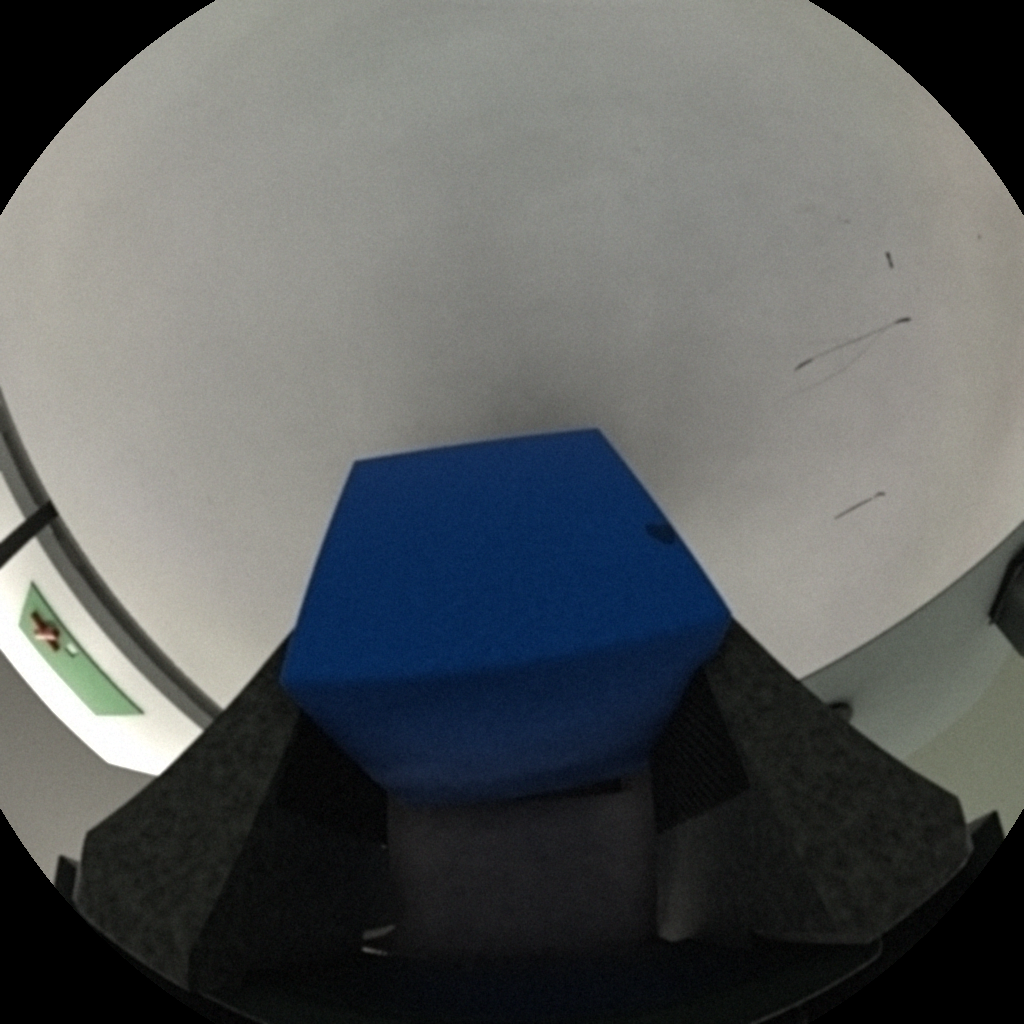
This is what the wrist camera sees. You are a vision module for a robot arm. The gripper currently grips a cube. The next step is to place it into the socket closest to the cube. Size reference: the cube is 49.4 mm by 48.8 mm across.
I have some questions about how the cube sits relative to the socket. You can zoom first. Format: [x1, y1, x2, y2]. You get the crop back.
[280, 340, 810, 870]
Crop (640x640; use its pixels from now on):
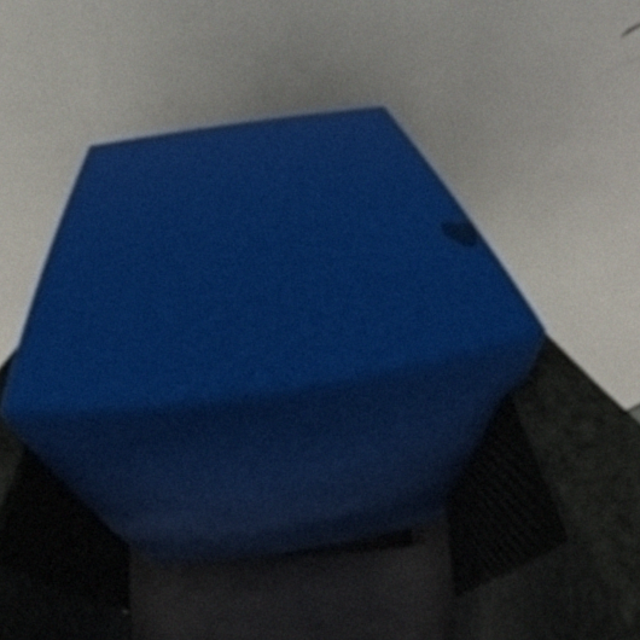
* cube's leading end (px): [280, 426]
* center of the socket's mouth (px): [295, 449]
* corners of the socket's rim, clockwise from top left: [198, 368], [392, 359], [427, 544], [165, 549]
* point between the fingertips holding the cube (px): [273, 293]
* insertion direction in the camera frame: [0.08, 0.87, 0.48]
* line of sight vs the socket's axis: 33°
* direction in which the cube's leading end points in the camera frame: [0.07, 0.81, 0.58]
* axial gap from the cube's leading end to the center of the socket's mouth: 16.1 mm

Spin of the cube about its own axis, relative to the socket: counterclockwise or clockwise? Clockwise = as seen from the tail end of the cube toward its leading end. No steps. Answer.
counterclockwise

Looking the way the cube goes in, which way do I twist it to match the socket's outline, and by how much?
Clockwise, 8°

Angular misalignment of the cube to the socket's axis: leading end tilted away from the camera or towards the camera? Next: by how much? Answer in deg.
6° away

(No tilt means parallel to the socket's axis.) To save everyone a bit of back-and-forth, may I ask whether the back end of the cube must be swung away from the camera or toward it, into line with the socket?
Away

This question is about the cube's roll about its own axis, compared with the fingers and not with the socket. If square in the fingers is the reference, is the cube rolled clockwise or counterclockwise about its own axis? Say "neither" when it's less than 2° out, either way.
counterclockwise

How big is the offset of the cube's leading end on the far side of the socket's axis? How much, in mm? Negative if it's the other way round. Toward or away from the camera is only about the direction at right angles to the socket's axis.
-5.1
